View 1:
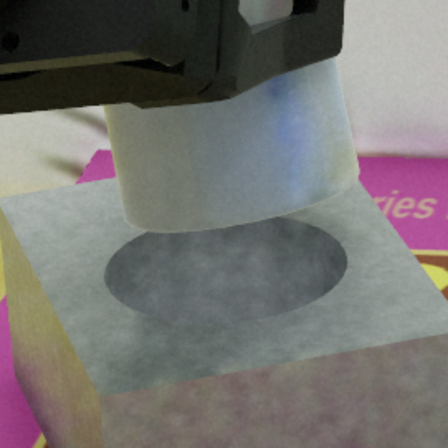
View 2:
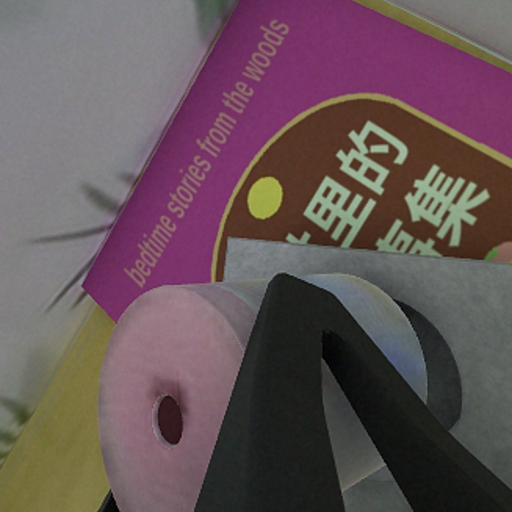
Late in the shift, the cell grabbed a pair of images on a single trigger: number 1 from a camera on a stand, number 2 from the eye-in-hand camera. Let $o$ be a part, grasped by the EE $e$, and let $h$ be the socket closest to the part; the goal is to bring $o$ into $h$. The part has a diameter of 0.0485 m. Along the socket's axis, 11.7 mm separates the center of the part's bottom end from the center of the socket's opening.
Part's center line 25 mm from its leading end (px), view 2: (279, 386)
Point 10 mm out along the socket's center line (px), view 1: (222, 222)
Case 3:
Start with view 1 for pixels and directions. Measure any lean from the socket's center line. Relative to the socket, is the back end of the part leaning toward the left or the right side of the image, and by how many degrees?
Toward the left side, 7 degrees
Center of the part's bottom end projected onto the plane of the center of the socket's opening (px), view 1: (246, 252)
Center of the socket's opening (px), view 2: (369, 383)
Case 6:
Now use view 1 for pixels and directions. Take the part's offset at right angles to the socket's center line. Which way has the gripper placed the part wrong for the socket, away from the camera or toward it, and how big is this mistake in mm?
Away from the camera, 5.9 mm.
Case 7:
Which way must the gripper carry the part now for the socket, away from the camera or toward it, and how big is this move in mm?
Toward the camera, 5.9 mm.
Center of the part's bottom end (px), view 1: (242, 201)
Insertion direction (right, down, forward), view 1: [0.09, 0.91, 0.41]
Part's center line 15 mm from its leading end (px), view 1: (228, 129)
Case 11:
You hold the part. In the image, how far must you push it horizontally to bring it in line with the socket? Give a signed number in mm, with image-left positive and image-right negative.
+4.5 mm
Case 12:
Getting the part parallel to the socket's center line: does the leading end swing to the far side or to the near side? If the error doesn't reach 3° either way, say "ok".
Far side
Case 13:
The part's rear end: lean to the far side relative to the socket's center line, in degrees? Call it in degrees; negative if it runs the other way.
14
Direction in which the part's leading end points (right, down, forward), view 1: [0.20, 0.96, 0.17]
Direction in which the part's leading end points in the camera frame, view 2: [0.63, 0.09, 0.77]
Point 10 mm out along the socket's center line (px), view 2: (359, 391)
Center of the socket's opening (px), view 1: (225, 267)
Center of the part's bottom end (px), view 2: (342, 366)
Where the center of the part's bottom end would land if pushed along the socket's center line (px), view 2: (354, 359)
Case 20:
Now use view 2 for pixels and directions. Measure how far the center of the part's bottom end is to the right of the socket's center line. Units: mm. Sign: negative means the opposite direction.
-4.0
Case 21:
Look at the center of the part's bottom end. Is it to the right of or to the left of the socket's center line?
Left
